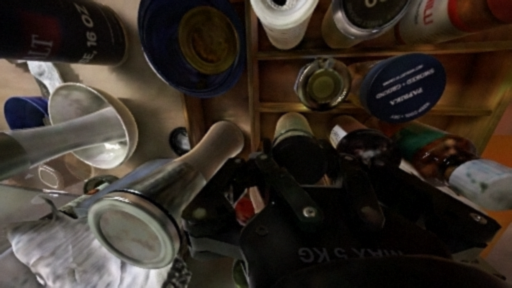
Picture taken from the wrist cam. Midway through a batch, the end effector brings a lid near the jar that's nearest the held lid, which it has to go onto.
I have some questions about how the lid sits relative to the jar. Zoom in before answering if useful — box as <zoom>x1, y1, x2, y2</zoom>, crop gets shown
<zoom>260, 110, 360, 210</zoom>
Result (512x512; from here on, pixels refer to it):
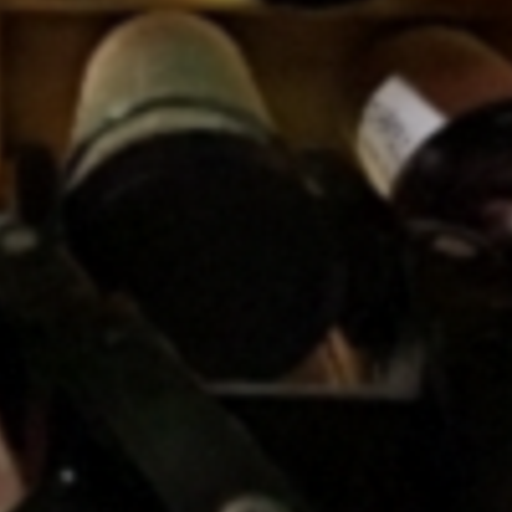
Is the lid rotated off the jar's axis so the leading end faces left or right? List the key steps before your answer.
Leading end at [184, 255]
10 mm back along its center line: [196, 287]
If it were straight, that would be at [187, 282]
The difference has a component of 8.2 px right
At about 6.11 px/mm, that's 8.2 / 6.11 = 1.3 mm
Its tail end leans asin(1.3 / 10) = 7° that way, so its leading end points left
Final answer: left
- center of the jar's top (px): [179, 234]
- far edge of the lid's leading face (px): [193, 363]
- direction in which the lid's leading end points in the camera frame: [0.01, -0.46, 0.89]
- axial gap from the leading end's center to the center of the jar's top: 8.1 mm
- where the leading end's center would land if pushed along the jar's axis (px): [182, 235]
